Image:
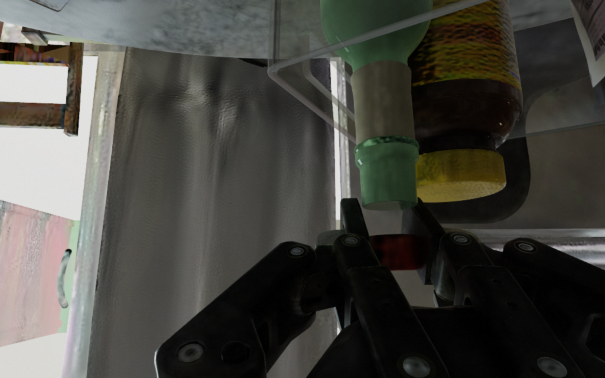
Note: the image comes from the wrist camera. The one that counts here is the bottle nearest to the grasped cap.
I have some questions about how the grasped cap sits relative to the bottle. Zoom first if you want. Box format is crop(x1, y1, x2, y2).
crop(330, 170, 460, 300)
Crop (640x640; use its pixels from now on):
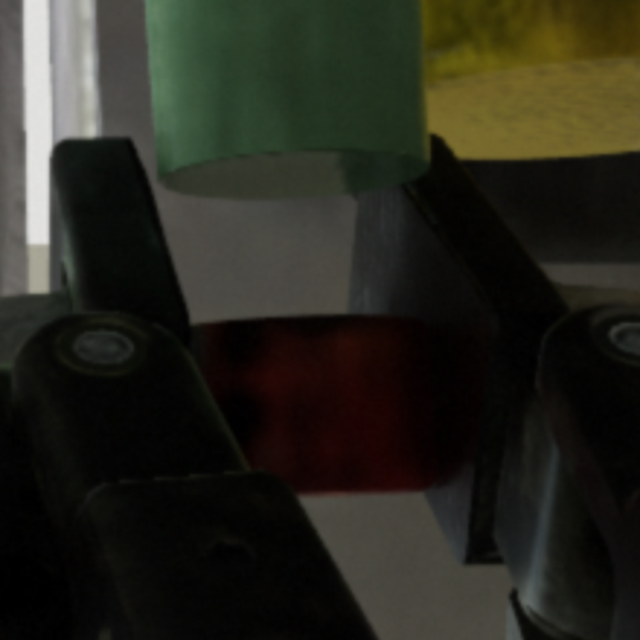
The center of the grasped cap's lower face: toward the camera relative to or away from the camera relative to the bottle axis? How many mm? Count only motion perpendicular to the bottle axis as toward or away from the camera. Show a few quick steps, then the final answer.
Leading end at (276, 331), bottle at (292, 177)
Gap along the axis ≈ 11.9 mm
Pushed straight on, it lands at (267, 189)
Its miss has a component of 10.4 px away from the camera
Scale that way ≈ 2.13 px/mm
Offset = 10.4 / 2.13 = 4.9 mm
=> 4.9 mm away
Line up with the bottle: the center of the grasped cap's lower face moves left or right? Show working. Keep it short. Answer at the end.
Leading end at (276, 331), bottle at (292, 177)
Gap along the axis ≈ 11.9 mm
Pushed straight on, it lands at (267, 189)
Its miss has a component of 25.3 px left
Scale that way ≈ 12.41 px/mm
Offset = 25.3 / 12.41 = 2.0 mm
=> right
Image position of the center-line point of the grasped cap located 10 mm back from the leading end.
(286, 454)
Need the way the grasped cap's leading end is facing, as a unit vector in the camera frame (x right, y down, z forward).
[-0.03, -0.97, 0.23]
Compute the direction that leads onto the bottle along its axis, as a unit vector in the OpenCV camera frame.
[-0.01, -0.97, 0.23]
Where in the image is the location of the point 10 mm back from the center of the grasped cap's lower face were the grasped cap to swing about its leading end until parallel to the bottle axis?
(284, 454)
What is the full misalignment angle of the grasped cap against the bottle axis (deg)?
1
